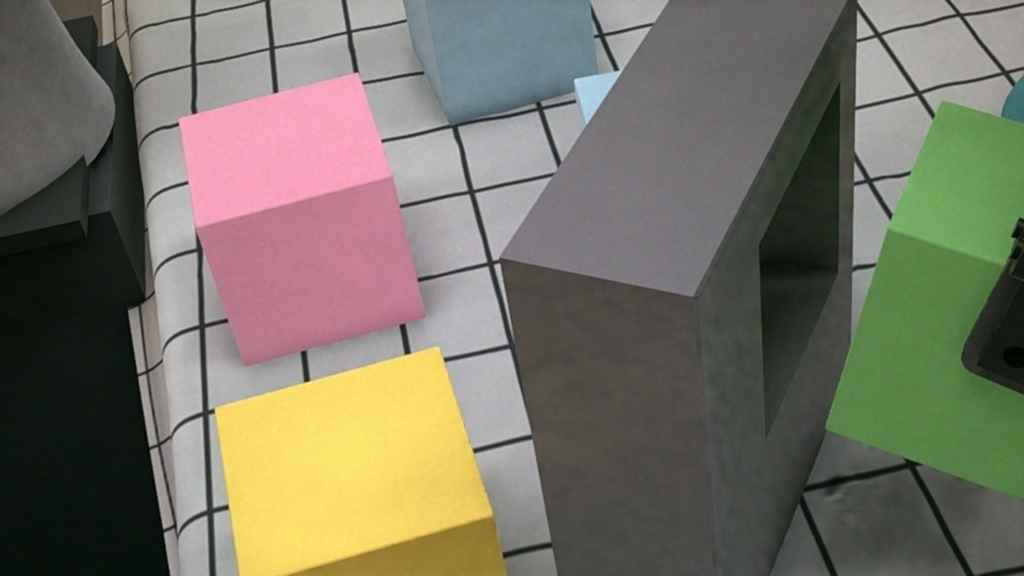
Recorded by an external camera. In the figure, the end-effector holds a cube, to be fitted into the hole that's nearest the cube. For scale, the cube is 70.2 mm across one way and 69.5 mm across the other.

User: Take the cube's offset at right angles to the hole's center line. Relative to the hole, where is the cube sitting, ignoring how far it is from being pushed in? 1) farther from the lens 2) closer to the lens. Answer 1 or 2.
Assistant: 1
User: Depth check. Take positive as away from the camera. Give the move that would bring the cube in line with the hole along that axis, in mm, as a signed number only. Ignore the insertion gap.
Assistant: -2.9
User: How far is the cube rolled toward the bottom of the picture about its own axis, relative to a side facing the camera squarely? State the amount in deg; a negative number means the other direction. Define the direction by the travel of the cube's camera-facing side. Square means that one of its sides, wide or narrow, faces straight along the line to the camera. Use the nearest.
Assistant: 35
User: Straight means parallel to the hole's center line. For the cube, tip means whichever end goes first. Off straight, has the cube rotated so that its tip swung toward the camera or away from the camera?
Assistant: Toward the camera
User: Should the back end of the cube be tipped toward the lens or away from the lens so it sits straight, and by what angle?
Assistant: Toward the lens, 8°
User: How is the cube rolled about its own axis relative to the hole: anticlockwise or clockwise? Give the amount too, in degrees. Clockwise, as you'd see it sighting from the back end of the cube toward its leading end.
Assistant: Clockwise, 8°
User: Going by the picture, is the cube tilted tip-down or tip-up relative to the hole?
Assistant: tip-up
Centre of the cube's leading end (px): [883, 262]
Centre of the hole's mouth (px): [802, 260]
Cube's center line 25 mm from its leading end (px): [972, 291]
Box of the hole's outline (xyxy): [758, 80, 840, 440]
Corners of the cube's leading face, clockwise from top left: [942, 98], [880, 291], [823, 430], [887, 227]
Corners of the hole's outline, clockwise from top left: [840, 80], [838, 273], [765, 440], [758, 245]
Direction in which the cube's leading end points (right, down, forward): [-0.91, -0.32, 0.26]
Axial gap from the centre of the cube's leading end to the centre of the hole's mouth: 21.5 mm
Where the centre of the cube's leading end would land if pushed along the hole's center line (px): [807, 248]
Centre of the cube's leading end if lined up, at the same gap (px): [879, 275]
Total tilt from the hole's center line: 11°
